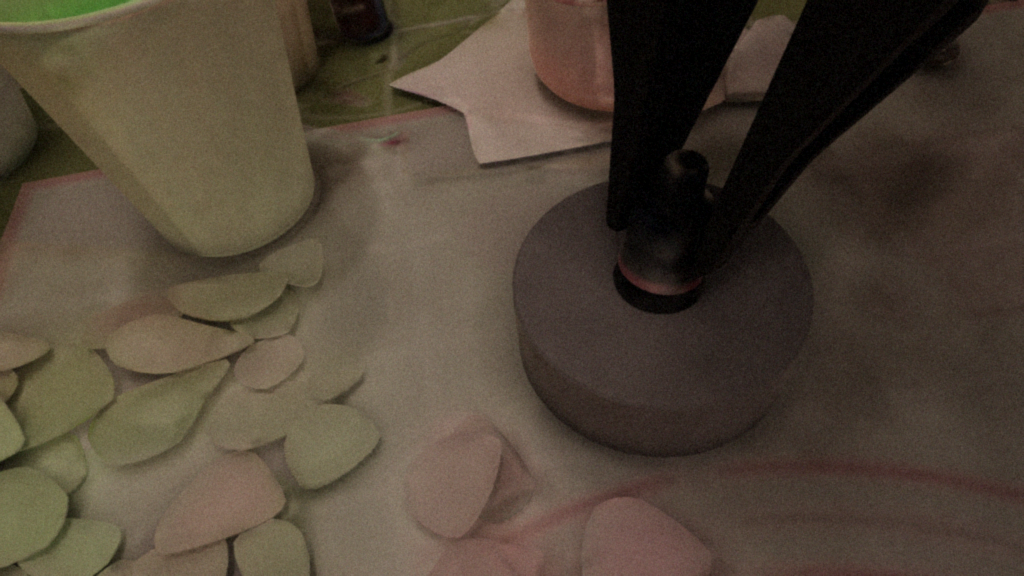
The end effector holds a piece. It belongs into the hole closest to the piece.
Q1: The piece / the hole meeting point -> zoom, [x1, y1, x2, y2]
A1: [570, 110, 820, 360]
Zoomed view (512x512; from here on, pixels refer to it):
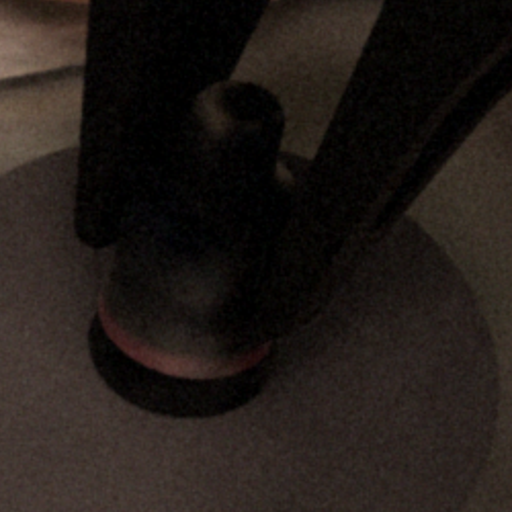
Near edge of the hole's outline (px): [171, 417]
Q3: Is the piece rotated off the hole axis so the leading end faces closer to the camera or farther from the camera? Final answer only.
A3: Closer
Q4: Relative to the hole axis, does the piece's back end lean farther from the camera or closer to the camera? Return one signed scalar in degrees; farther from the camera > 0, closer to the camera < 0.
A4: 10
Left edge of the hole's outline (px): [88, 329]
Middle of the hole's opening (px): [182, 342]
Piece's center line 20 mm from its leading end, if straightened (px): [201, 205]
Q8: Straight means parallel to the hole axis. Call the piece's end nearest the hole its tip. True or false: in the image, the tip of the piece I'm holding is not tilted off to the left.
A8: False
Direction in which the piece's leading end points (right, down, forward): [-0.05, 0.72, 0.69]
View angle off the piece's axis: 50 degrees
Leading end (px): [184, 321]
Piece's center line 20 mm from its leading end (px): [219, 187]
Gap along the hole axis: 4 mm
